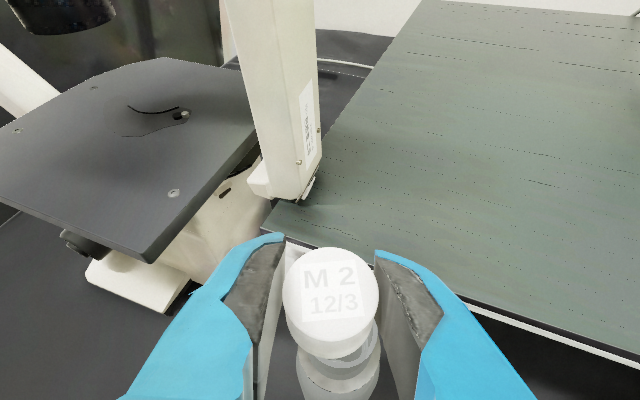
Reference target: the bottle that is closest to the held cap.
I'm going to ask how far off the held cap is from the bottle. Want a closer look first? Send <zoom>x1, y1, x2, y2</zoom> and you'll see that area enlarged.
<zoom>250, 240, 410, 400</zoom>
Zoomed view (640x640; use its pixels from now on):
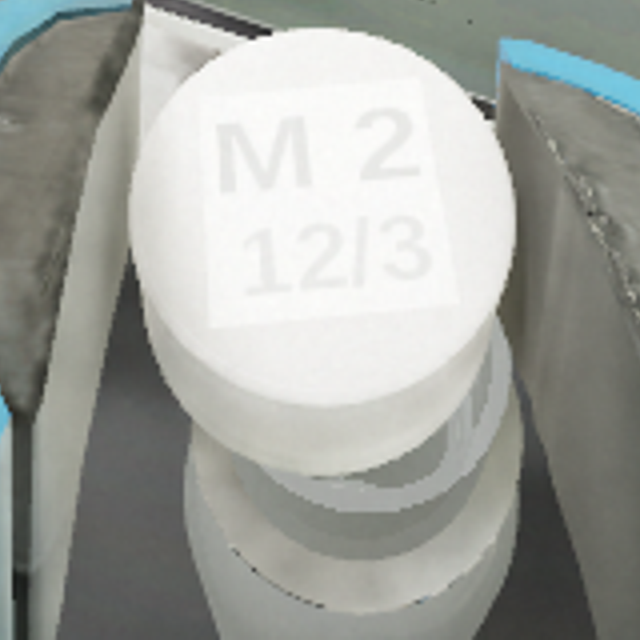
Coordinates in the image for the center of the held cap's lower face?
(318, 282)
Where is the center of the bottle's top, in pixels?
(361, 348)
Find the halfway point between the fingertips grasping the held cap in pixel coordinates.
(321, 91)
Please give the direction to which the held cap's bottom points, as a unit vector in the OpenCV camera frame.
[0.01, 0.62, 0.78]
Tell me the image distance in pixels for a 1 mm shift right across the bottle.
8.5
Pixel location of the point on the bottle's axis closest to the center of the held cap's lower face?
(362, 335)
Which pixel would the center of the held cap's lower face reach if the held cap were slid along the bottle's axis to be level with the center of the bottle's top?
(318, 296)
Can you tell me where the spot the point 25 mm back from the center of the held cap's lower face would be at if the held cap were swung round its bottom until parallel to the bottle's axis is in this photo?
(319, 188)
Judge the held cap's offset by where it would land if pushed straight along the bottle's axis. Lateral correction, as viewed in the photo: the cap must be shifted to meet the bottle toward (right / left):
Right
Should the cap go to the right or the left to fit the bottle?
It should go to the right.
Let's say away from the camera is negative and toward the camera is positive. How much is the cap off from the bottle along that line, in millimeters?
-5.8 mm
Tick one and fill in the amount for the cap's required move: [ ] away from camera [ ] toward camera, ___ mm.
Toward camera, 5.8 mm
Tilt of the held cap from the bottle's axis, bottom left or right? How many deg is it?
left, 1°
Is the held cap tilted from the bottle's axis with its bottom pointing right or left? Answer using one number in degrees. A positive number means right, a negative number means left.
-1
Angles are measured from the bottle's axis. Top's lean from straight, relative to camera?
3° toward the camera.
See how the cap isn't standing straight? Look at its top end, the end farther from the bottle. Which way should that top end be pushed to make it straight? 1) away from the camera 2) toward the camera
1
